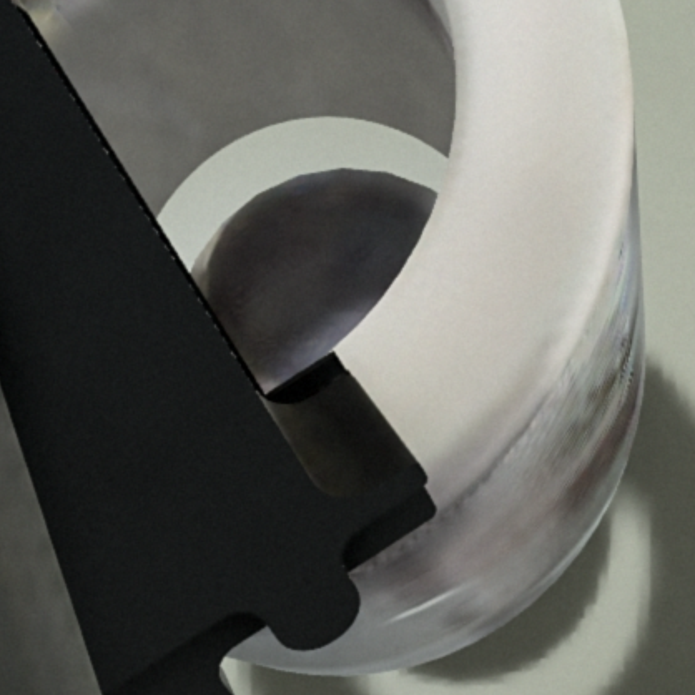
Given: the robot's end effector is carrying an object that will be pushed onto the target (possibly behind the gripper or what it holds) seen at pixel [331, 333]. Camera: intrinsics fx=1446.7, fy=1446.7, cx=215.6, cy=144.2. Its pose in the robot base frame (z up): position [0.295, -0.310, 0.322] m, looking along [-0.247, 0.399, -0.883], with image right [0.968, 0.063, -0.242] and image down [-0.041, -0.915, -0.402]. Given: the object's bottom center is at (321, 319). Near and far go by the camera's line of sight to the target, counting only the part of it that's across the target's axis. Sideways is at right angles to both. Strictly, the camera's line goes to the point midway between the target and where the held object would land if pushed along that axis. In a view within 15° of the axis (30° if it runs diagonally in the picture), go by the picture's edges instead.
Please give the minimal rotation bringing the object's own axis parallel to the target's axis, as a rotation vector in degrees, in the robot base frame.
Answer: [-1, 0, 0]

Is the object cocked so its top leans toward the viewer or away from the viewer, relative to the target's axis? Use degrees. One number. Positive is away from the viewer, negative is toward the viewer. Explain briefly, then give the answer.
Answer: Bottom at (321, 319)
50 mm back along its center line: (259, 227)
If it were straight, that would be at (262, 221)
The difference has a component of 3.8 px toward the viewer
At about 6.06 px/mm, that's 3.8 / 6.06 = 0.6 mm
Its top leans asin(0.6 / 50) = 1° that way, so its bottom points away from the viewer
=> -1

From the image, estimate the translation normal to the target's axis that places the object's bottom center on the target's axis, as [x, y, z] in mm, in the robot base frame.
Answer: [-0.8, 2.0, 0.0]

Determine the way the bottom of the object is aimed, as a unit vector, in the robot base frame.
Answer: [0.01, 0.02, -1.00]

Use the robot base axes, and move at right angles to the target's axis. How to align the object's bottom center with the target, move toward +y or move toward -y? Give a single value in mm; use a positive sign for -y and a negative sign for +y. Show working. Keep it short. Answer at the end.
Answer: Move to the right ≈ 0.3 mm, along [0.85, 0.52, 0.00]
Move away from the viewer ≈ 2.1 mm, along [-0.52, 0.85, 0.00]
y: 0.3 × 0.52 + 2.1 × 0.85 = 1.9 mm
=> -1.9

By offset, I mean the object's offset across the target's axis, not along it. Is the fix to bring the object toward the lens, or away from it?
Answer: Away from the lens, 2.1 mm.

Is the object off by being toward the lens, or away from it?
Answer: Toward the lens, 2.1 mm.
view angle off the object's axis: 19 degrees
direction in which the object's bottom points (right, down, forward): [0.25, 0.38, 0.89]
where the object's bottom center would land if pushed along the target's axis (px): (335, 343)
